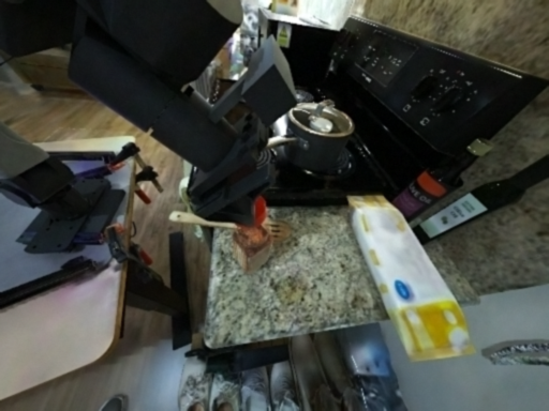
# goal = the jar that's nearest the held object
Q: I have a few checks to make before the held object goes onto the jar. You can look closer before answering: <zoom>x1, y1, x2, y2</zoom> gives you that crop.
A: <zoom>200, 180, 310, 290</zoom>
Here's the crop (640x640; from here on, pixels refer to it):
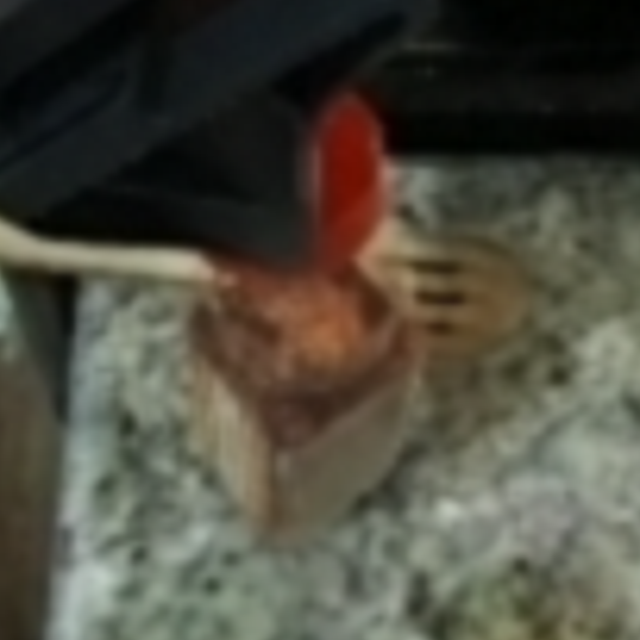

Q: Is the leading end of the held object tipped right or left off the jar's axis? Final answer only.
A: Right

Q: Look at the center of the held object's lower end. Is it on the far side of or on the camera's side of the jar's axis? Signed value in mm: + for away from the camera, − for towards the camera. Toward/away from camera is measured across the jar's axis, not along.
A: 19.5

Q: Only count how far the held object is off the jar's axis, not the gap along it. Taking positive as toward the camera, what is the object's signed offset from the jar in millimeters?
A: -19.5 mm

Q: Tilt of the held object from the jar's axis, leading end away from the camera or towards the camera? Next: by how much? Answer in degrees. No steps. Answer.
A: 0°

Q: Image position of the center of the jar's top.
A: (309, 266)

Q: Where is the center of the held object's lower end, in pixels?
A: (284, 195)

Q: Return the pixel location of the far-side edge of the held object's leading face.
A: (289, 115)

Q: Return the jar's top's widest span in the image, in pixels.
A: 192 px

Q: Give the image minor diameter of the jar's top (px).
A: 164 px

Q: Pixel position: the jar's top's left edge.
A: (211, 263)

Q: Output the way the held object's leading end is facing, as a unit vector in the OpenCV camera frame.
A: [0.02, 0.60, 0.80]

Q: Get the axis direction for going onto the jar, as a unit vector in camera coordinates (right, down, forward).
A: [-0.13, 0.61, 0.79]

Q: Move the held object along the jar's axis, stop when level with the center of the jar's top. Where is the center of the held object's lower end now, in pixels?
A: (284, 205)

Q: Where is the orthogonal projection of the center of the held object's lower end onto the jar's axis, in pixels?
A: (310, 256)
